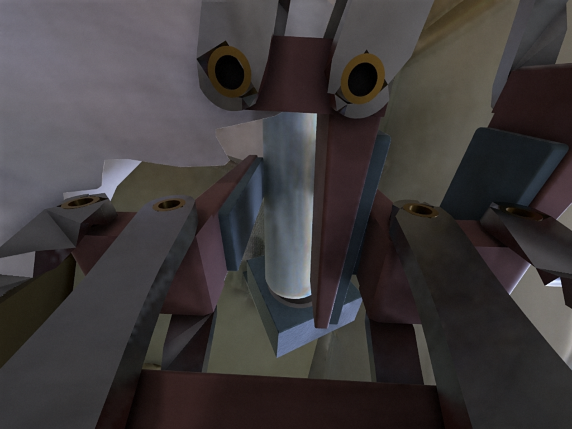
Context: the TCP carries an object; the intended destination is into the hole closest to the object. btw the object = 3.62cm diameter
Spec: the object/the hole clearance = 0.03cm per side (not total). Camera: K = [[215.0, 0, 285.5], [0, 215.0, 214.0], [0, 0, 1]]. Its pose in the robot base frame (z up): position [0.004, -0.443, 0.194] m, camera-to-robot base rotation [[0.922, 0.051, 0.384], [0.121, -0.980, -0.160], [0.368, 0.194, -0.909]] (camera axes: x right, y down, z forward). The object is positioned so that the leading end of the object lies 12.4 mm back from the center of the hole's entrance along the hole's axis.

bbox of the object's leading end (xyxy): [266, 263, 320, 299]

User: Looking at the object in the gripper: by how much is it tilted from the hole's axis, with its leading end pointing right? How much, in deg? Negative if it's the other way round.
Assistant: +5

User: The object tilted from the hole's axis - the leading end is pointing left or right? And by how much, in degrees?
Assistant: right, 5°

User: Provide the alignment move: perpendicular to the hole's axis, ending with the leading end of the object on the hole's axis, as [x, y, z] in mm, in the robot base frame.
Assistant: [6.4, 4.0, -7.0]

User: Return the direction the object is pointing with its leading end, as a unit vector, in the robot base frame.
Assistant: [0.20, -0.96, -0.17]
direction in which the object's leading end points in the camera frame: [0.01, 0.92, 0.39]
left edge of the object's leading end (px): [267, 277]

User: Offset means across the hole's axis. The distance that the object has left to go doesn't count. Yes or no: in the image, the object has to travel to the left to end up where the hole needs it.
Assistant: No

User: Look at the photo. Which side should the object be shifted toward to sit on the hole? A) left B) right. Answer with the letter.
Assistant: B

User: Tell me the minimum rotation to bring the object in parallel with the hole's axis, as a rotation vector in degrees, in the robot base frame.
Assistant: [11, 2, 0]

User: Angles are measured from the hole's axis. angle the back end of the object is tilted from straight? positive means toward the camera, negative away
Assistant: -9°

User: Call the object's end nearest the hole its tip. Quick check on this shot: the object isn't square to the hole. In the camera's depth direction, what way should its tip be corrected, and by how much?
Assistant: Away from the camera, 9°

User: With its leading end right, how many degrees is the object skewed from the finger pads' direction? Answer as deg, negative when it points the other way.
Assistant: +1

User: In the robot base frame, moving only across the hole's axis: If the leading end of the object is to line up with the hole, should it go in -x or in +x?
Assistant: +x

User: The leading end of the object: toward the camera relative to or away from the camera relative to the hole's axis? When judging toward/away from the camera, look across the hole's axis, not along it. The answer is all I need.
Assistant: toward

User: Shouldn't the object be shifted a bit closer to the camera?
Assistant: No
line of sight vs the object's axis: 50°
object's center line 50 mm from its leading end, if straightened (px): [301, 214]
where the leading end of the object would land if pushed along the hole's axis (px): [292, 291]
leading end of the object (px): [293, 279]
